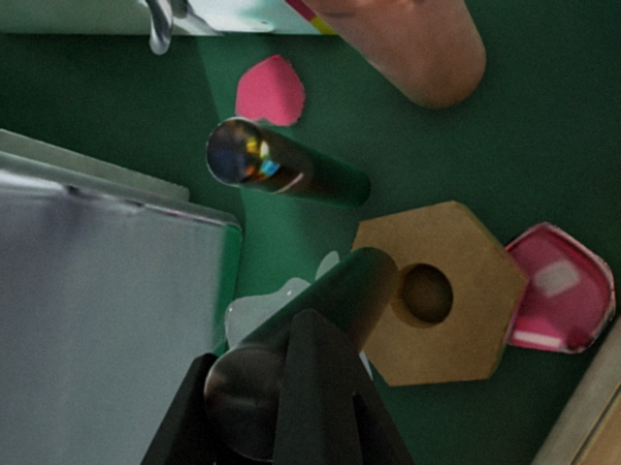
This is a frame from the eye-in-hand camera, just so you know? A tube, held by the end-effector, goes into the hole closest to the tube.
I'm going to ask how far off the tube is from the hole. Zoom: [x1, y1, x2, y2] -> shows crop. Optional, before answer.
[200, 150, 490, 440]
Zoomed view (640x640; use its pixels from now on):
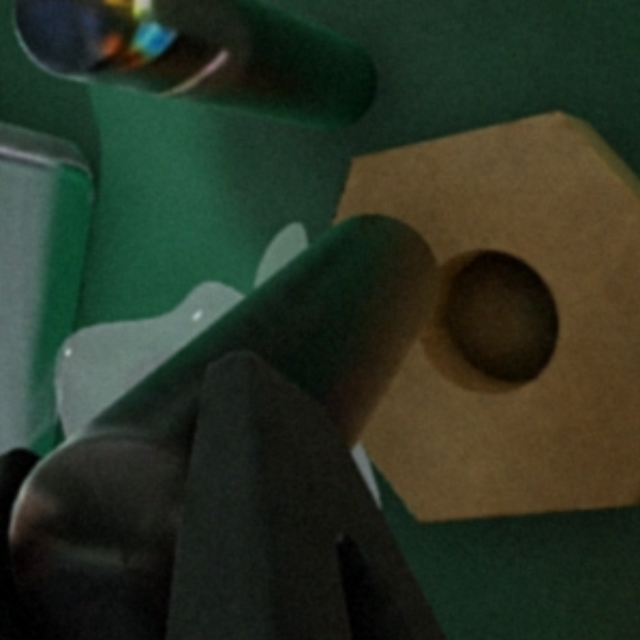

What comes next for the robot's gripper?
Tilt the tube's rear end 12 degrees toward the top of the picture and 8 degrees to the far side, pivoting on its leading end. Shift the tube 10 mm toward the bottom of the picture and 7 mm to the near side. Then push it straight in.
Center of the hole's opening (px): (485, 321)
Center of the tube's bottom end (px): (374, 277)
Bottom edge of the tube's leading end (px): (390, 341)
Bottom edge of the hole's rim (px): (501, 394)
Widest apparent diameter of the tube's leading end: 133 px
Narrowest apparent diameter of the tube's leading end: 126 px
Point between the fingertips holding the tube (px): (157, 429)
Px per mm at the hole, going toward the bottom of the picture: 6.1
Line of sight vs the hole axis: 16 degrees
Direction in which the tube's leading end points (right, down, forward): [0.29, -0.14, 0.95]
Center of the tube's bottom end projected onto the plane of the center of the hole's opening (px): (431, 271)
